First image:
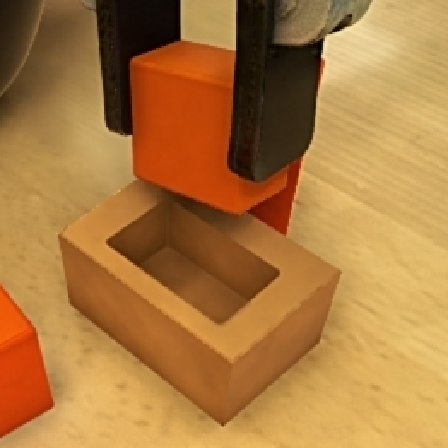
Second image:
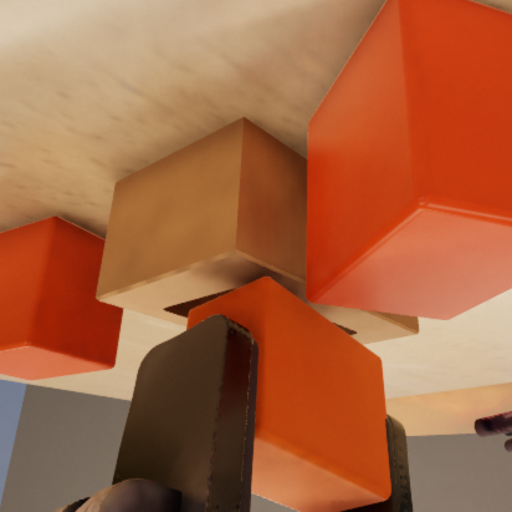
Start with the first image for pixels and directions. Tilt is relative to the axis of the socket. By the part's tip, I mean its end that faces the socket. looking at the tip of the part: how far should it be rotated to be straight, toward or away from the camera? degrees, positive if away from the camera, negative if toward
+15°
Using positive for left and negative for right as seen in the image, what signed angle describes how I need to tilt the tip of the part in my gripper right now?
3°
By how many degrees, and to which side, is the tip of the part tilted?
3° to the right
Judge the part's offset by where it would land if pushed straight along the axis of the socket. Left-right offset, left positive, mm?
-3.0 mm
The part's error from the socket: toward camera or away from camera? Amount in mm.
Away from camera, 18.3 mm.
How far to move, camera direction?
18.3 mm toward the camera.
